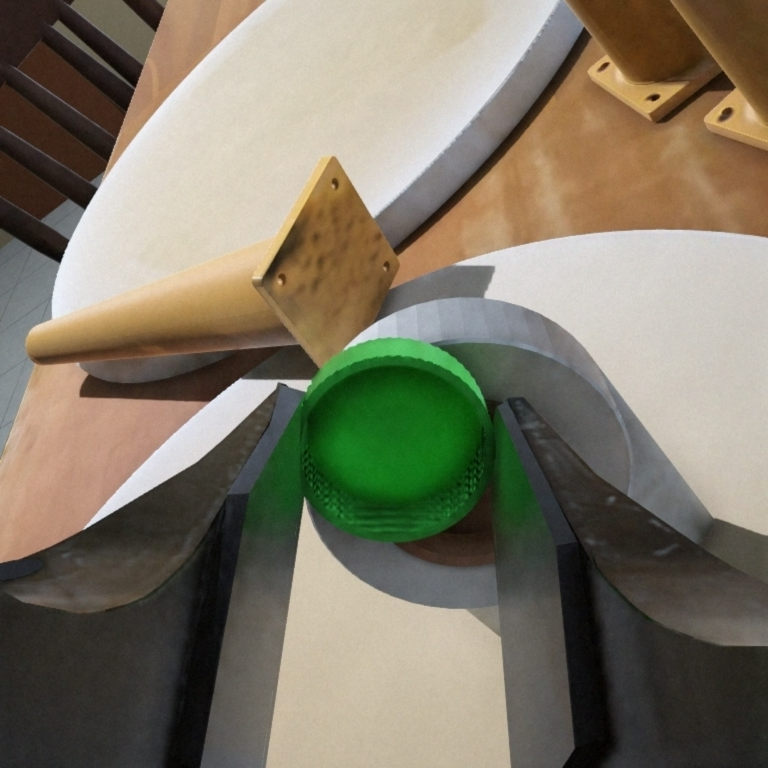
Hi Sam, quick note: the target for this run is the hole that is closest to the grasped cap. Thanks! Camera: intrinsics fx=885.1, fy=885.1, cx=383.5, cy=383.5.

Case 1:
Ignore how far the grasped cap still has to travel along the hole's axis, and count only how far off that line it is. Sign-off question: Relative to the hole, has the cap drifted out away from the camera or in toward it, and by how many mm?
In toward the camera, 18.6 mm
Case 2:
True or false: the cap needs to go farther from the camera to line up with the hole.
True
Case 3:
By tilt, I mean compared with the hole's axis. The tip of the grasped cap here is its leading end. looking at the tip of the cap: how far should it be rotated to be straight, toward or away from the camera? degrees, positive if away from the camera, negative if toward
-8.0°
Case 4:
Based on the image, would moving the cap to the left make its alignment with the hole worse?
Yes
